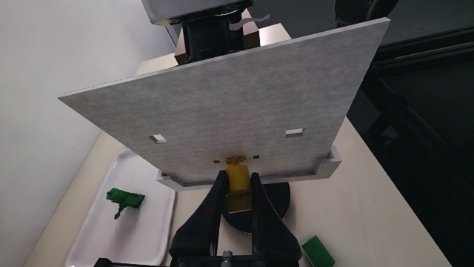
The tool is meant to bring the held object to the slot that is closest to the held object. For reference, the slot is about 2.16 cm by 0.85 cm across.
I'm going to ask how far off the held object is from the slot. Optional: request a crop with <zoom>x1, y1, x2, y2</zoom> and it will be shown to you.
<zoom>190, 130, 290, 230</zoom>
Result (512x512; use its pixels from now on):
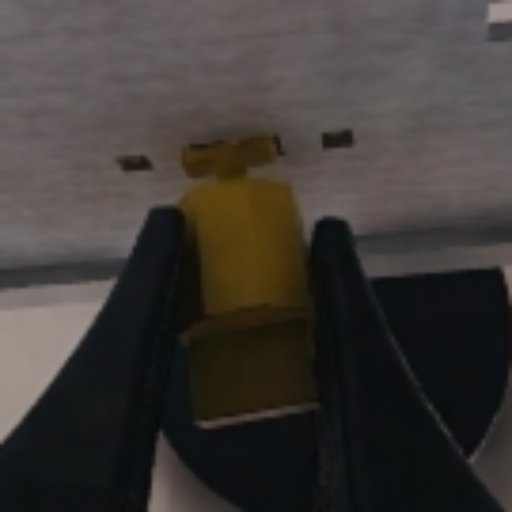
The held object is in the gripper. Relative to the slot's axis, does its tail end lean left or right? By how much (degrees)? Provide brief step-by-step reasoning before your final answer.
Leading end at [228, 147]
50 mm back along its center line: [257, 399]
If it were straight, that would be at [228, 401]
The difference has a component of 28.4 px right
At about 5.73 px/mm, that's 28.4 / 5.73 = 5.0 mm
Its tail end leans asin(5.0 / 50) = 6° that way, so its leading end points left
So: 6° right
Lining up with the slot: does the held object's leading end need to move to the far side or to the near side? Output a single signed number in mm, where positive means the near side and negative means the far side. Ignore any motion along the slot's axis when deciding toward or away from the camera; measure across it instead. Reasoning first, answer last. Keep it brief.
Leading end at [228, 147], slot at [233, 151]
Gap along the axis ≈ 2.1 mm
Pushed straight in, it lands at [228, 139]
Its miss has a component of 12.7 px to the near side
Scale that way ≈ 2.27 px/mm
Offset = 12.7 / 2.27 = 5.6 mm
So: -5.6
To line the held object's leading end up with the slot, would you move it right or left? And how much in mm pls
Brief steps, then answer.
Leading end at [228, 147], slot at [233, 151]
Gap along the axis ≈ 2.1 mm
Pushed straight in, it lands at [228, 139]
Its miss has a component of 4.5 px left
Scale that way ≈ 4.56 px/mm
Offset = 4.5 / 4.56 = 1.0 mm
So: 1.0 mm right
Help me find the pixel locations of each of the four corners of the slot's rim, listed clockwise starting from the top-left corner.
[180, 148], [277, 136], [284, 155], [191, 166]
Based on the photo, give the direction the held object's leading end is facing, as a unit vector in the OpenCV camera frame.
[-0.11, -0.77, 0.62]
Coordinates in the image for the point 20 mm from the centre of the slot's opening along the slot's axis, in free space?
[233, 238]
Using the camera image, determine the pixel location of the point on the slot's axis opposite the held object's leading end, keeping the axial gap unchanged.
[233, 160]
